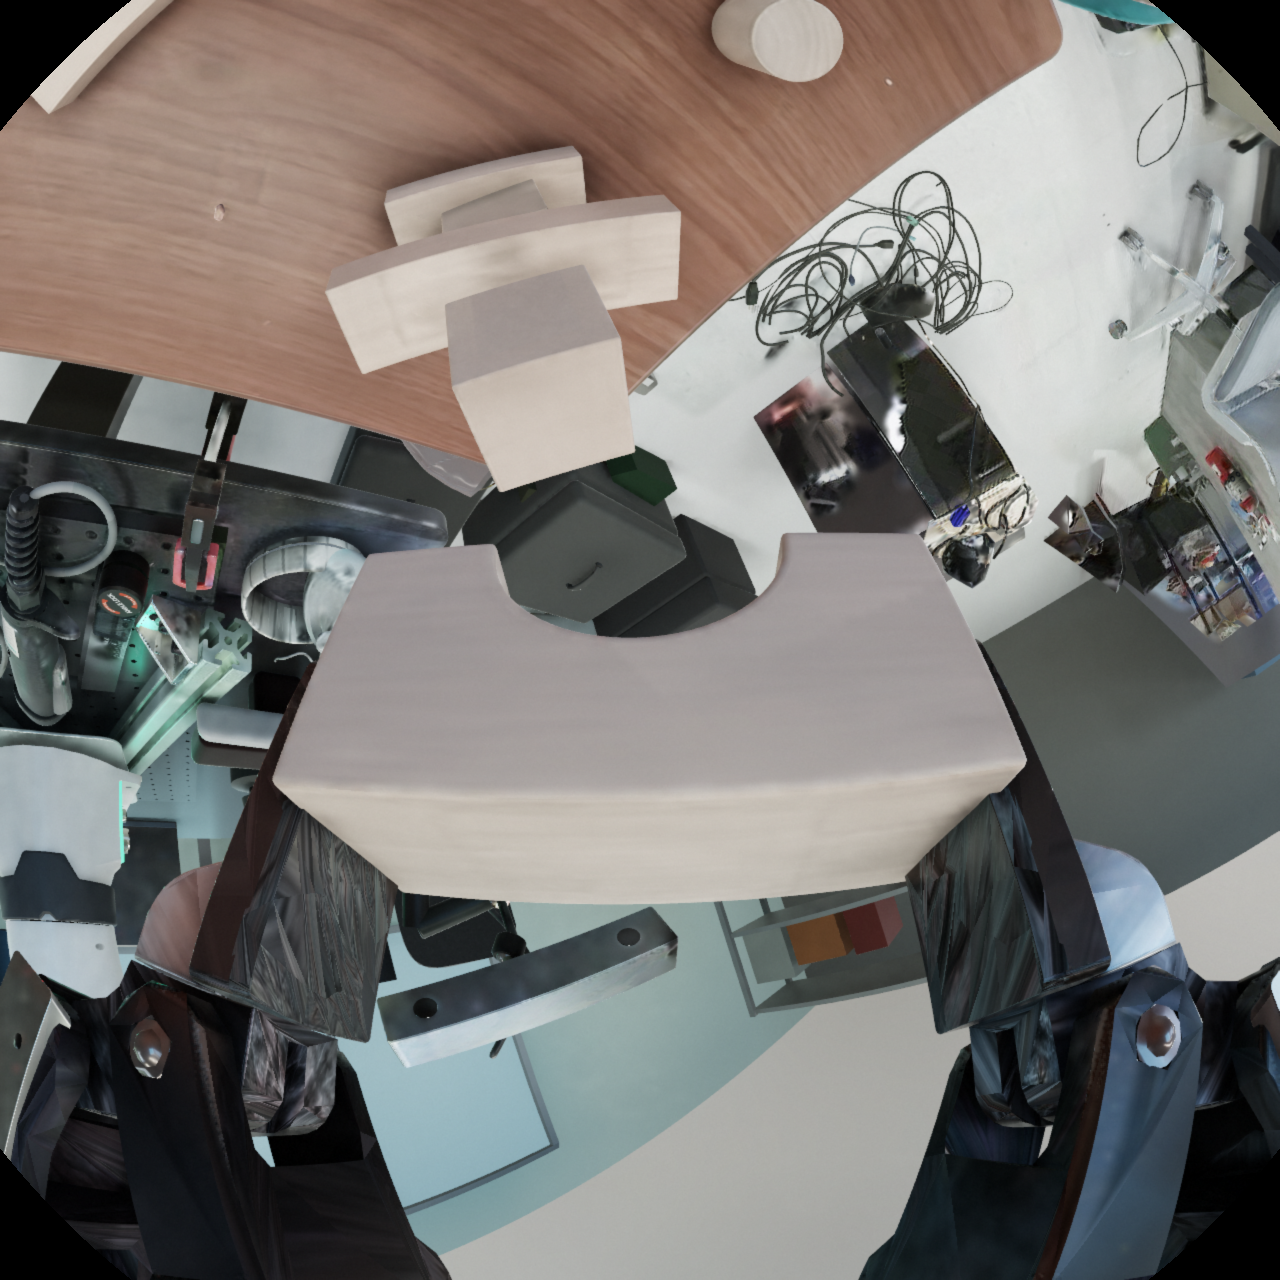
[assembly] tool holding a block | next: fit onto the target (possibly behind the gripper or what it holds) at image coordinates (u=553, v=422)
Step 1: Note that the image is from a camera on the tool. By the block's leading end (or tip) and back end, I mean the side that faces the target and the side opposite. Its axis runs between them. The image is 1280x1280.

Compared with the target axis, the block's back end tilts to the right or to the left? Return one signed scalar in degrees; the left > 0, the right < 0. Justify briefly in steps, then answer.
Leading end at [645, 630]
20 mm back along its center line: [647, 782]
If it were straight, that would be at [698, 791]
The difference has a component of 45.1 px to the left
At about 9.77 px/mm, that's 45.1 / 9.77 = 4.6 mm
Its back end leans asin(4.6 / 20) = 13° that way, so its leading end points to the right
Final answer: 13
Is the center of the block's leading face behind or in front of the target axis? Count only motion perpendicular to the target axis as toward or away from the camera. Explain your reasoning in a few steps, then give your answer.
Leading end at [645, 630], target at [553, 422]
Gap along the axis ≈ 49.6 mm
Pushed straight on, it lands at [561, 373]
Its miss has a component of 44.7 px toward the viewer
Scale that way ≈ 4.2 px/mm
Offset = 44.7 / 4.2 = 10.6 mm
Final answer: in front
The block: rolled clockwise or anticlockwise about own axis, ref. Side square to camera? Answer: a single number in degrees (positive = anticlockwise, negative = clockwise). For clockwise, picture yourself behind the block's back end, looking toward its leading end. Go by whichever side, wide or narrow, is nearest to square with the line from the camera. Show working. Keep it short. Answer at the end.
Across its leading end, its midline runs from [407, 638] to [889, 622]
Square to the camera, that would run from [404, 633] to [887, 628]
So it's rolled about 2° anticlockwise
Final answer: 2
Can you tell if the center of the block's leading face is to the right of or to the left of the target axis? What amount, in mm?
3.9 mm right
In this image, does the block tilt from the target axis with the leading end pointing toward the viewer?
no
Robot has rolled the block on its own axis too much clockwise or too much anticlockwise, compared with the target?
clockwise
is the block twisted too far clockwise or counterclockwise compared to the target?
clockwise
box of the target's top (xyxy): [449, 336, 638, 495]
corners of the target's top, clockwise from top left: [449, 387], [622, 336], [638, 454], [499, 495]
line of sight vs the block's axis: 48°
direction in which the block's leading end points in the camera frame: [0.00, -0.75, 0.66]
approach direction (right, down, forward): [-0.28, -0.88, 0.39]
